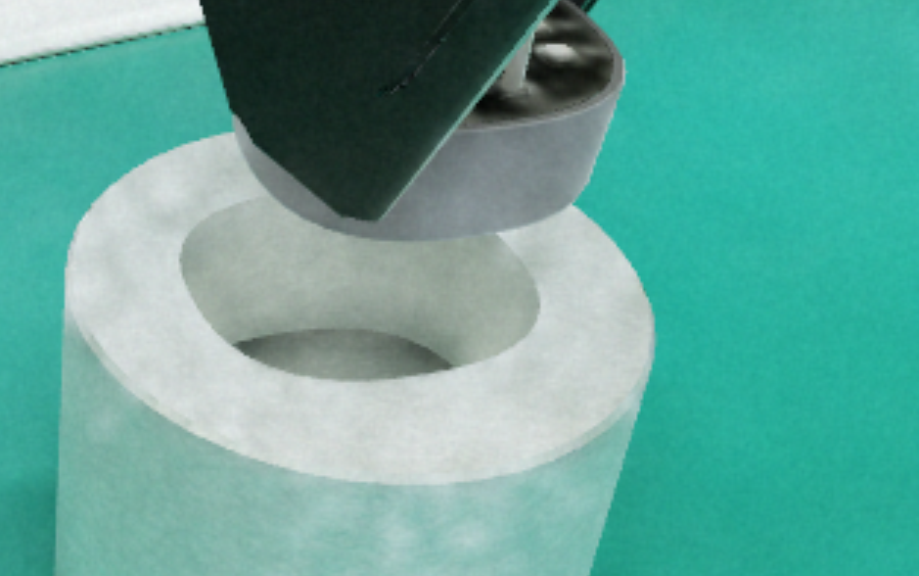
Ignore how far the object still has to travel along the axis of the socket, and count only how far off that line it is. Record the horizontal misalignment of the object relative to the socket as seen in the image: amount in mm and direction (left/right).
2.2 mm right
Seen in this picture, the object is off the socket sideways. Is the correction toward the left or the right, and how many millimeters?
Toward the left, 2.2 mm
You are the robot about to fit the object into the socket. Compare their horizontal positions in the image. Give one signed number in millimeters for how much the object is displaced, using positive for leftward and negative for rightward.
-2.2 mm
